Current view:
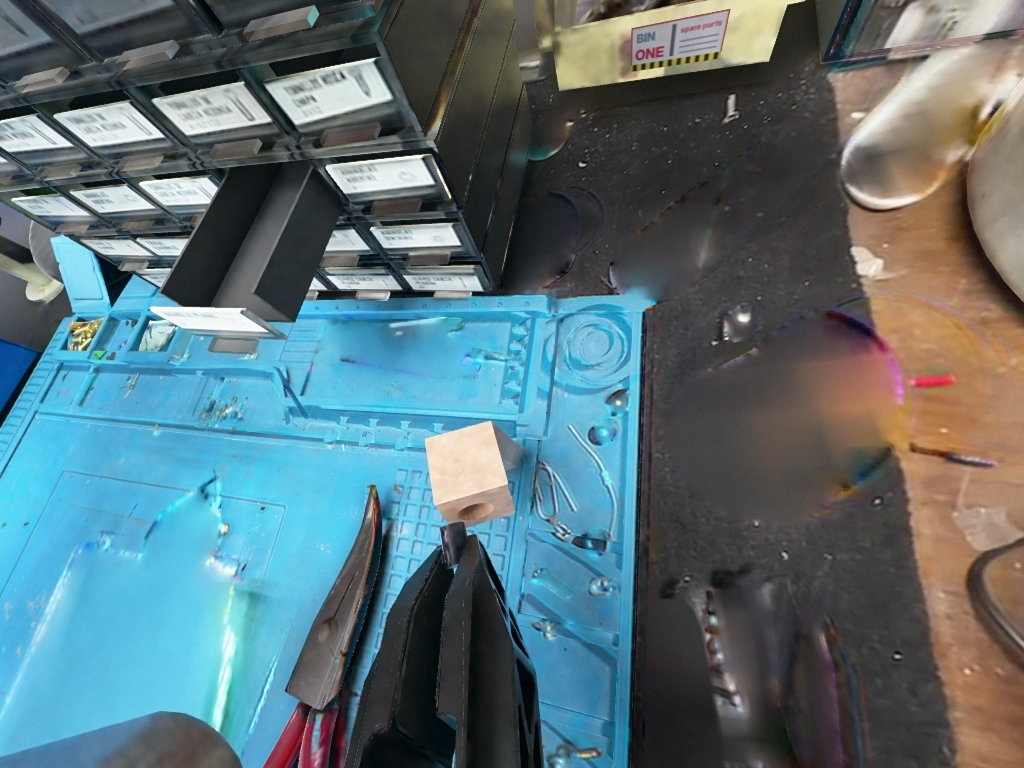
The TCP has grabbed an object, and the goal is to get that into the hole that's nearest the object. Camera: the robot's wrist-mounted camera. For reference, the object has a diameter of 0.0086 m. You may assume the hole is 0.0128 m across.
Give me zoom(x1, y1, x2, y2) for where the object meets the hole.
zoom(390, 460, 550, 620)
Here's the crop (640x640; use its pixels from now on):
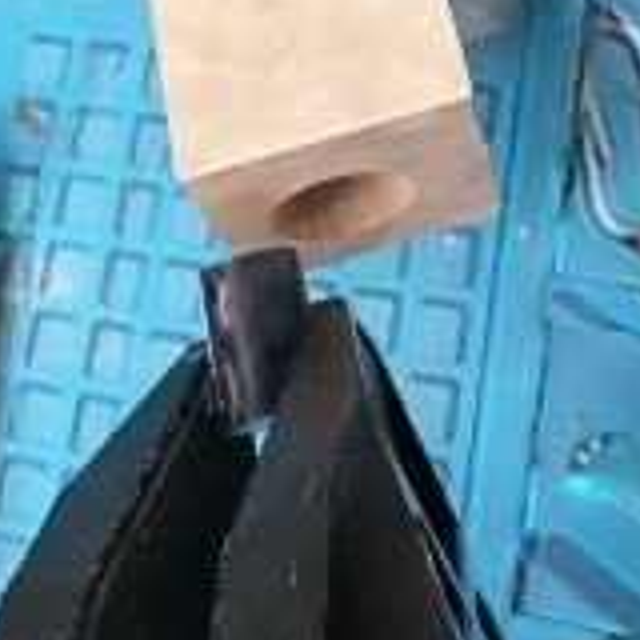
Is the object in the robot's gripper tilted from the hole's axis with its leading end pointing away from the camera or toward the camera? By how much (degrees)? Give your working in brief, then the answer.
If it were straight, the object would be seen about 69° from end-on
It's seen about 80° from end-on
Its tail end leans 80 - 69 = 11° away from the camera, so its leading end points toward the camera
Answer: Toward, 11 degrees
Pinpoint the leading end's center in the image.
[247, 263]
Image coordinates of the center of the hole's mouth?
[341, 207]
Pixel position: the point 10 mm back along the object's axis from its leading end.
[271, 389]
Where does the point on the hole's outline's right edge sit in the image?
[415, 189]
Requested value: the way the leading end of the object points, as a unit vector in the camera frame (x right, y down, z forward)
[-0.26, -0.85, 0.46]
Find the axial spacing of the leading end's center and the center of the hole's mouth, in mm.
3.1 mm
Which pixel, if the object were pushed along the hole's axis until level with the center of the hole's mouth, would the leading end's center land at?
[241, 229]
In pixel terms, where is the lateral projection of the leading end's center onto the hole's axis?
[349, 241]
